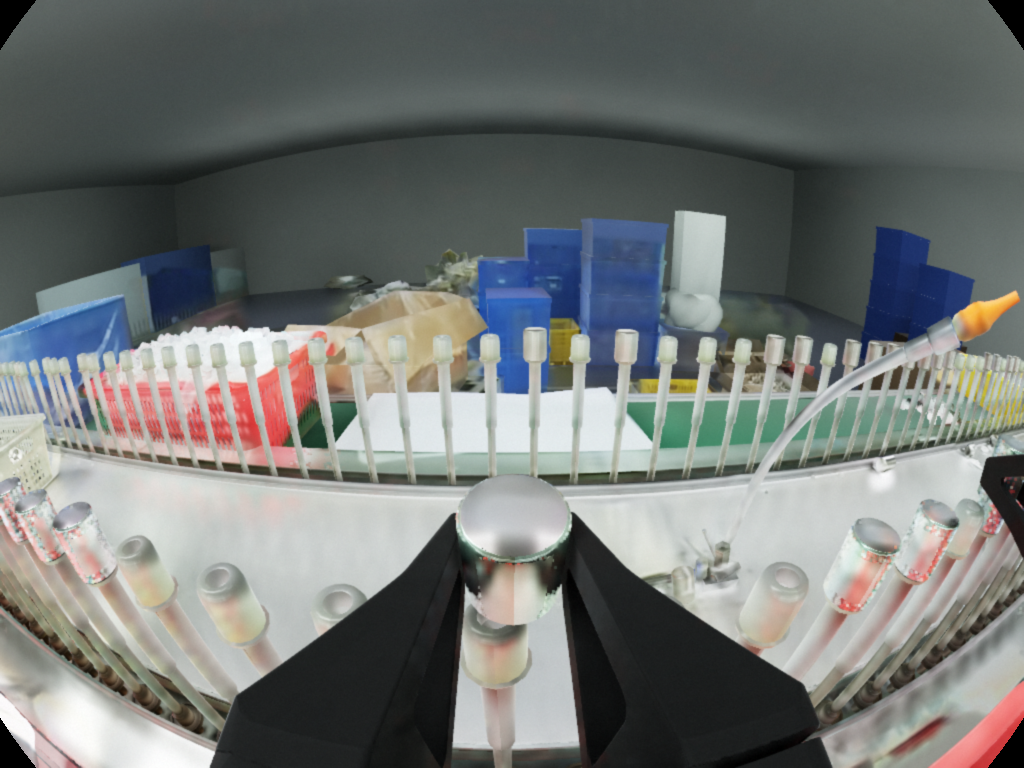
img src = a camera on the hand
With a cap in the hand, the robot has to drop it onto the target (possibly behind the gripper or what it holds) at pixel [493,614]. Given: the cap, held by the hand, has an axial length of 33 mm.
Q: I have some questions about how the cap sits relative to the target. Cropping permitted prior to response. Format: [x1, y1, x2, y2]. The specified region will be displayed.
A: [410, 460, 650, 700]
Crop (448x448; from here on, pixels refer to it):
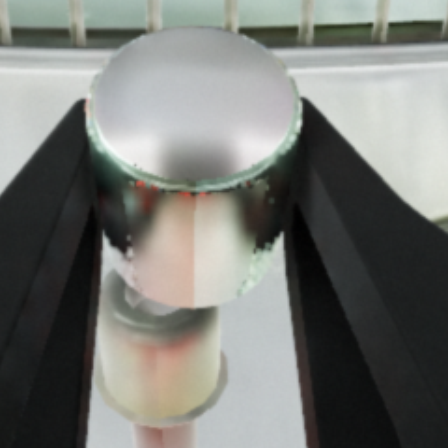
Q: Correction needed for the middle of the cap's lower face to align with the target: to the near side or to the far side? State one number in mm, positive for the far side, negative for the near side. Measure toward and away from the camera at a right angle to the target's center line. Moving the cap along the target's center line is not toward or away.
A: 1
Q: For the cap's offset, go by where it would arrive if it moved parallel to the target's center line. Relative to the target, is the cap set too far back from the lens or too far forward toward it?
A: Too far forward toward the lens, 1 mm.
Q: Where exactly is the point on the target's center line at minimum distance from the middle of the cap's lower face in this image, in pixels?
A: (153, 228)
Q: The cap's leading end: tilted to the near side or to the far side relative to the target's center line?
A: far side
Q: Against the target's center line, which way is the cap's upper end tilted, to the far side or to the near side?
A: near side
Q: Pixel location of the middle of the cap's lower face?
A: (192, 231)
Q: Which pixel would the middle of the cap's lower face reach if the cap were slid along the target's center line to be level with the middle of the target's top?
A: (192, 291)
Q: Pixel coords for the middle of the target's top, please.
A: (156, 288)
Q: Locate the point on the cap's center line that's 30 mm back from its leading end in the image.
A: (193, 109)
